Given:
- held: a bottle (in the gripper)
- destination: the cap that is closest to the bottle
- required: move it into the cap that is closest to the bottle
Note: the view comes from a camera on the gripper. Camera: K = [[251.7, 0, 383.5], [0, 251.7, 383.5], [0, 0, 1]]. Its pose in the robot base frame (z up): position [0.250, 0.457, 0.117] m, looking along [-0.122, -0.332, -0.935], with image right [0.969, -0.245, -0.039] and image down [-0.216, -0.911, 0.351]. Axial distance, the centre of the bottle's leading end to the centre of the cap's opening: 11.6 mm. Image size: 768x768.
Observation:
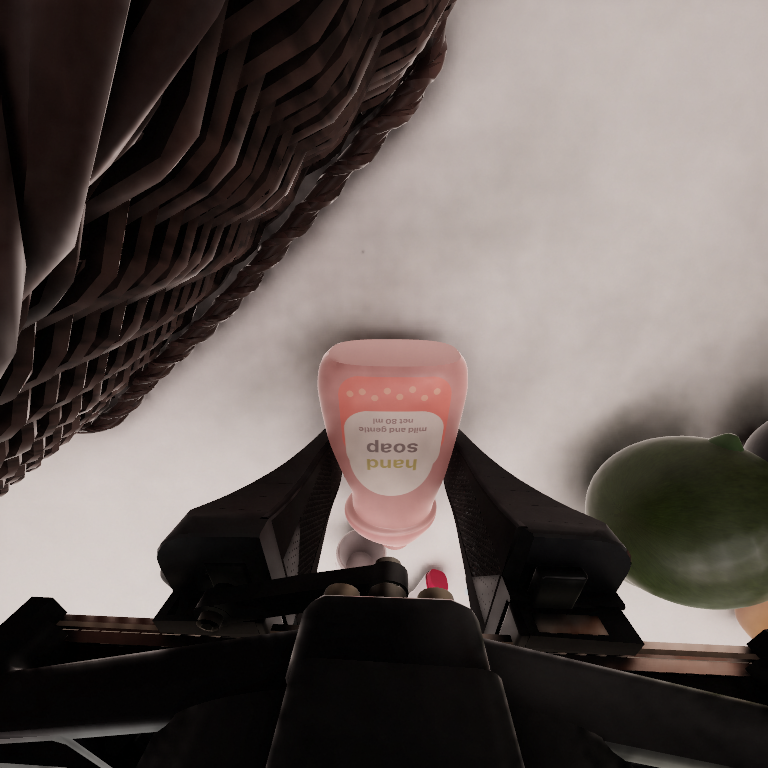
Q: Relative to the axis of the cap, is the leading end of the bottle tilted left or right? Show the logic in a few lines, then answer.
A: Leading end at (394, 532)
50 mm back along its center line: (397, 469)
If it were straight, that would be at (407, 459)
The difference has a component of 8.8 px left
At about 2.08 px/mm, that's 8.8 / 2.08 = 4.2 mm
Its back end leans asin(4.2 / 50) = 5° that way, so its leading end points right
Answer: right
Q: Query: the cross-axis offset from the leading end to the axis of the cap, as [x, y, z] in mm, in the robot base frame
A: [-16.0, 6.1, 4.1]
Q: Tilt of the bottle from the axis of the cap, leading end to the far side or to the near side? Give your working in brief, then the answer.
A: If it were straight, the bottle would be seen about 40° from end-on
It's seen about 31° from end-on
Its back end leans 40 - 31 = 9° to the near side, so its leading end points to the far side
Answer: far side
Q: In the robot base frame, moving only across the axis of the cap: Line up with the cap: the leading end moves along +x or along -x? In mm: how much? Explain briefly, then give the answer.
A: Move right ≈ -16.8 mm, along [0.93, -0.35, 0.07]
Move to the far side ≈ -5.4 mm, along [0.07, -0.04, -1.00]
x: -16.8 × 0.93 + -5.4 × 0.07 = -16.0 mm
Answer: -x, 16.0 mm
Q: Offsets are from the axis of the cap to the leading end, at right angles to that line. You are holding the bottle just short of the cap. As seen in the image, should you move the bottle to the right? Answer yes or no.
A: No
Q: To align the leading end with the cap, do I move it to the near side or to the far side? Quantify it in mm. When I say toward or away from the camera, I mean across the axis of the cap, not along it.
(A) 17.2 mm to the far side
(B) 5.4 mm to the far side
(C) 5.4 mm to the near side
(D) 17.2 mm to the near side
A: C
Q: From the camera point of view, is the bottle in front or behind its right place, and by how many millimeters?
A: Behind, 5.4 mm
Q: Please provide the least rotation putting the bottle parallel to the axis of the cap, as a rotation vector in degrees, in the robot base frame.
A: [-8, 3, -6]
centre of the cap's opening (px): (361, 550)
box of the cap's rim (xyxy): [340, 530, 382, 572]
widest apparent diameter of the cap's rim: 43 px
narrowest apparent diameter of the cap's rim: 42 px
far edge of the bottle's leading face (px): (395, 516)
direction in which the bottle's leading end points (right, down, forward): [-0.01, 0.87, 0.48]
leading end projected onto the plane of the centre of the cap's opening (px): (391, 546)
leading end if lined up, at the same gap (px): (363, 535)
